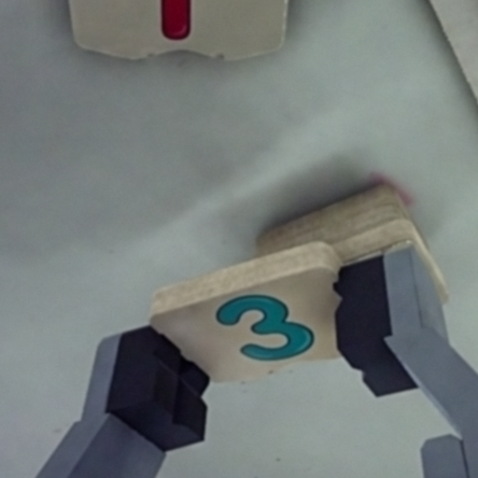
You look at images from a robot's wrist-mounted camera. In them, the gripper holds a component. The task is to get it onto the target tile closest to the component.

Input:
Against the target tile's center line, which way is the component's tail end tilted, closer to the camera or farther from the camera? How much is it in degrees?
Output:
Farther, 1°

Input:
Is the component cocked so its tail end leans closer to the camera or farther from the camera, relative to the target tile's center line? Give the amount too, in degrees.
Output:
Farther, 1°

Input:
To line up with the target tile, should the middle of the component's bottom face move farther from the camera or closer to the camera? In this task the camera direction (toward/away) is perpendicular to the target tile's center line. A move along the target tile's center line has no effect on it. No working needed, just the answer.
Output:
Farther

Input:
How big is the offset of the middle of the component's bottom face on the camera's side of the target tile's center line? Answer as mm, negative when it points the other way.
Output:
17

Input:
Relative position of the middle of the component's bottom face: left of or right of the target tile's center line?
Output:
Left

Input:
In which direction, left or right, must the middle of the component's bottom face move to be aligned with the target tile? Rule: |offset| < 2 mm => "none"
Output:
Right

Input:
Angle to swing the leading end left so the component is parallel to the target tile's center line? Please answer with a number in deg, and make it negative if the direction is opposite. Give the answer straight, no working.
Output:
5

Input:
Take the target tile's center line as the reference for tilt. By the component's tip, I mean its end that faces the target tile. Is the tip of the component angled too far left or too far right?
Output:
Too far right

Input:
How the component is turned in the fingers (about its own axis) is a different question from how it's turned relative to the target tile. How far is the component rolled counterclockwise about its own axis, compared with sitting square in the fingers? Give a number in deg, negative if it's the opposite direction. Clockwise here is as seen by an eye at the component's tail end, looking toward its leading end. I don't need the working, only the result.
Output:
-1

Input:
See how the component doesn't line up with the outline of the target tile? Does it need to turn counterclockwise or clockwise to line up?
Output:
counterclockwise

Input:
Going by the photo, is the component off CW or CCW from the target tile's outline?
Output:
It's off 2° CW.

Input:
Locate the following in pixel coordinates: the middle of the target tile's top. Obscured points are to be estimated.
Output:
(359, 302)

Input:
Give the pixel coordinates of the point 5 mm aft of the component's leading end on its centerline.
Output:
(267, 329)

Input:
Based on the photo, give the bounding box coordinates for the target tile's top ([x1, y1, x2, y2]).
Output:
[264, 243, 447, 350]

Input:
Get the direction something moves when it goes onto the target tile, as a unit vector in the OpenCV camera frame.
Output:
[-0.12, -0.62, 0.78]

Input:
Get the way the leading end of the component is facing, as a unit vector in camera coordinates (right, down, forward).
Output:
[-0.04, -0.64, 0.77]

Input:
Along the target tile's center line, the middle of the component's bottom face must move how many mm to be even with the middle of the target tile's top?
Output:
10 mm

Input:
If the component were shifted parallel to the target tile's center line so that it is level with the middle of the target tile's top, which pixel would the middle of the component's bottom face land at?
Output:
(265, 265)
